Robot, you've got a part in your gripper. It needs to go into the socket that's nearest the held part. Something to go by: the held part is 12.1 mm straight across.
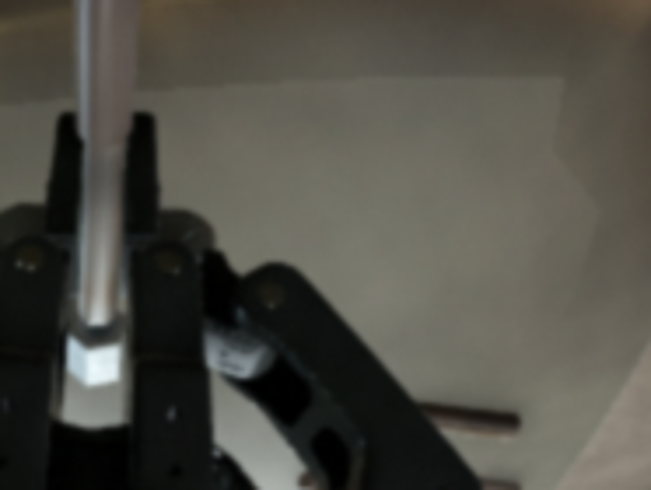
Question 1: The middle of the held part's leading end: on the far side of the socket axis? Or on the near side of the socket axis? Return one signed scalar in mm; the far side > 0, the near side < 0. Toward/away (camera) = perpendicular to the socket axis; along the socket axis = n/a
-3.7

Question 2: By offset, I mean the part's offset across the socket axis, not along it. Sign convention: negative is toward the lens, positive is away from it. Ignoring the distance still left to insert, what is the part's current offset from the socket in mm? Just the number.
-3.7

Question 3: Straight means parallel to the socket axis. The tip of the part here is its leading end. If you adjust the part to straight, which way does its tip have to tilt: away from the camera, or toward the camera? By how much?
Toward the camera, 8 degrees

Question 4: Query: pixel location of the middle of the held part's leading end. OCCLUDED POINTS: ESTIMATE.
(97, 310)

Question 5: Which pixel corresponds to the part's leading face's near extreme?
(97, 327)

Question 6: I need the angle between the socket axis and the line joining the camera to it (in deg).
38 degrees

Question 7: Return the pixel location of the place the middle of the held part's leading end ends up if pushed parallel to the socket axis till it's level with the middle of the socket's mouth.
(97, 332)
